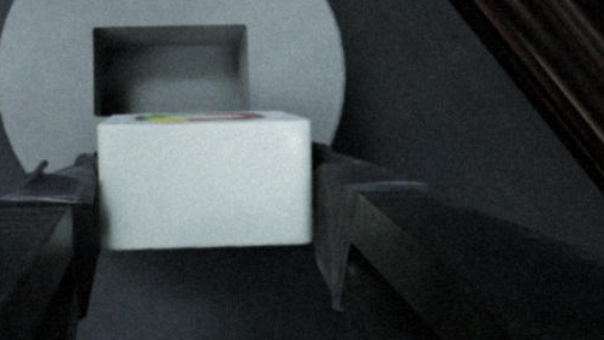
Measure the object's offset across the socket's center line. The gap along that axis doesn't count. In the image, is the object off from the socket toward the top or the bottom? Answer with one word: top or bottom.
bottom

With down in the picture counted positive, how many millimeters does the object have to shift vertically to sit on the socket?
-23.6 mm

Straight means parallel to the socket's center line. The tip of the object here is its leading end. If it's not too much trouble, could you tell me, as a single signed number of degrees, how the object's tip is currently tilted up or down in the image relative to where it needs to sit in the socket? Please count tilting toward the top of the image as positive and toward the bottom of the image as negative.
+11°

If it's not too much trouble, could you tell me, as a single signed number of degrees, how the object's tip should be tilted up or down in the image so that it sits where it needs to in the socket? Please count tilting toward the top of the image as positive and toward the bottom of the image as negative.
-11°

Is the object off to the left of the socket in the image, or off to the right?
It's off to the right.

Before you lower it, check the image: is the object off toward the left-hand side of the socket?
No
